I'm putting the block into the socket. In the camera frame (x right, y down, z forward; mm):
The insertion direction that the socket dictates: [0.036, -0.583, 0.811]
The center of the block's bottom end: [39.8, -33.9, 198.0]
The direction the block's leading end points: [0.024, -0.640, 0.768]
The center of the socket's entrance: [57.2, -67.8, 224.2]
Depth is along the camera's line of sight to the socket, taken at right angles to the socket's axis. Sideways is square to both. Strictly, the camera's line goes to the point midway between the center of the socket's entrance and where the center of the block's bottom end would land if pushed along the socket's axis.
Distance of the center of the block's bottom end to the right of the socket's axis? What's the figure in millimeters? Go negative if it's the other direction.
-19.7

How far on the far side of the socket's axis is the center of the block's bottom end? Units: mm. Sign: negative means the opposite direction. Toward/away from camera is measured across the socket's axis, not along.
3.7

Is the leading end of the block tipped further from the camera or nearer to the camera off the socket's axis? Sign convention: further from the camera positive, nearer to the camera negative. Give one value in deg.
-4
